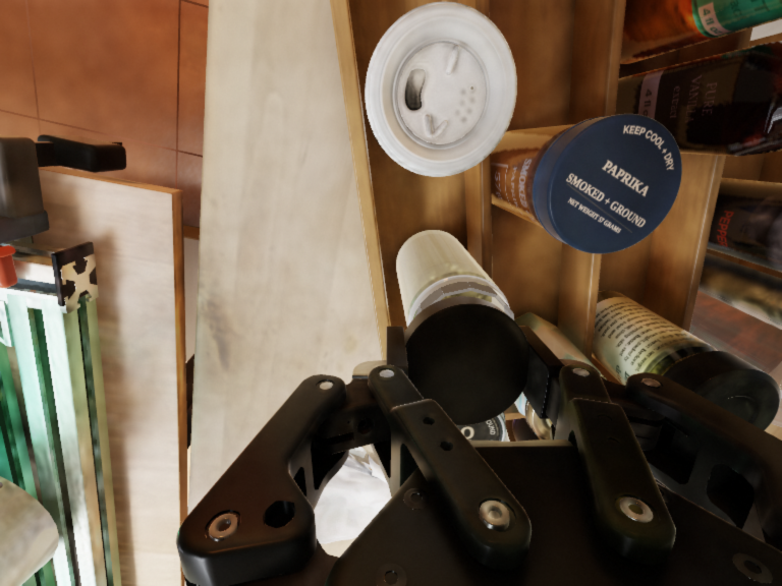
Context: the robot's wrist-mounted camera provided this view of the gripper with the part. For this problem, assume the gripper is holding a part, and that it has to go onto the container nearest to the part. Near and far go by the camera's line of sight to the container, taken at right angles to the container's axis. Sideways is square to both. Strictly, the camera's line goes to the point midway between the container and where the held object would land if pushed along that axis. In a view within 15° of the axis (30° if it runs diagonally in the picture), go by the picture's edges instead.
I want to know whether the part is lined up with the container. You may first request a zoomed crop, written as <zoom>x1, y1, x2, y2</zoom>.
<zoom>360, 260, 550, 450</zoom>
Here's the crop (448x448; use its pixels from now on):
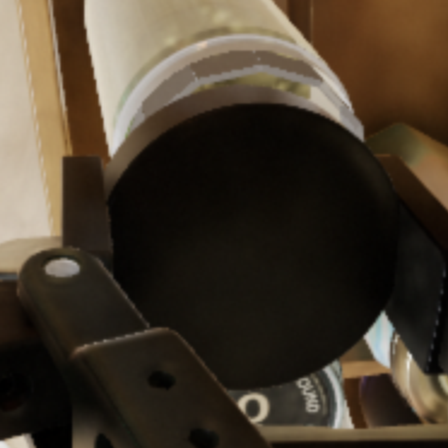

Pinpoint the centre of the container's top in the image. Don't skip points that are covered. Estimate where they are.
(247, 178)

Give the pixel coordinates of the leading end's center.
(234, 224)

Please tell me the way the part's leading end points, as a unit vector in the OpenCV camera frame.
[-0.04, -0.23, 0.97]

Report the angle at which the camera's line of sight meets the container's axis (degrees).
31.6

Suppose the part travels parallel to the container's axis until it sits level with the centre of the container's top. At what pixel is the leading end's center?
(225, 202)

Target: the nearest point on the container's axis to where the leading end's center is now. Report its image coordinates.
(257, 199)

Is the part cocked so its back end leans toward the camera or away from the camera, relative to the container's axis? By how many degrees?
8.4° toward

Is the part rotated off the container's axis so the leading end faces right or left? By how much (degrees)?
3.5° left

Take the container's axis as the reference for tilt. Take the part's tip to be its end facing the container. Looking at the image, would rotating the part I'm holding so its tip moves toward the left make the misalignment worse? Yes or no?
Yes

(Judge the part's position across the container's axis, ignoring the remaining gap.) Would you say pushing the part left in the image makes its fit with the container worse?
Yes

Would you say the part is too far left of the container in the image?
Yes

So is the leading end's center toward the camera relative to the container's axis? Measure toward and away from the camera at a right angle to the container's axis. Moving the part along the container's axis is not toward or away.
no

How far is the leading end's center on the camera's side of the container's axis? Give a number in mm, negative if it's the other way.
-2.9
